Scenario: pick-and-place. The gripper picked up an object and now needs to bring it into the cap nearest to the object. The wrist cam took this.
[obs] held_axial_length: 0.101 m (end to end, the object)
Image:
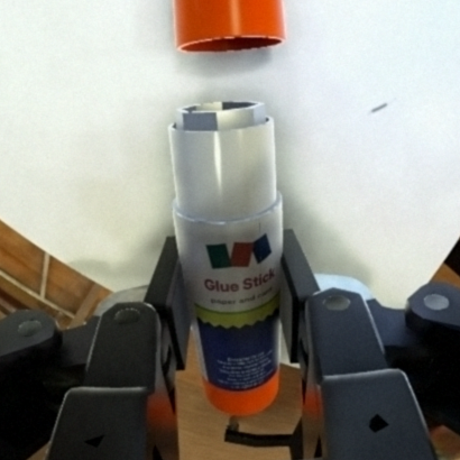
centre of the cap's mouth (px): (231, 45)
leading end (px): (219, 106)
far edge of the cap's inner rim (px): (230, 50)
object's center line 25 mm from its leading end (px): (227, 206)
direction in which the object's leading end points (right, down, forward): [-0.07, -0.97, -0.23]
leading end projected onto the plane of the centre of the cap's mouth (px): (214, 42)
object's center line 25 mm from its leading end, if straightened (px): (227, 208)

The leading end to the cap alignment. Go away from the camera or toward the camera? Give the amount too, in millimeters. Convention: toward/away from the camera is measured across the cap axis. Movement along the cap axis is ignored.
6.8 mm away

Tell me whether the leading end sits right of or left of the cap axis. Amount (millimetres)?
4.0 mm left

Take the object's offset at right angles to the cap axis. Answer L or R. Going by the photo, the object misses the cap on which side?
L

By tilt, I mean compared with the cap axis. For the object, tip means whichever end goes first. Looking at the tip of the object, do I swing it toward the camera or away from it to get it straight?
Away

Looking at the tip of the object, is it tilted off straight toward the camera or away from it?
Toward

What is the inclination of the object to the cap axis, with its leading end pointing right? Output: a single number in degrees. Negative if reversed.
0
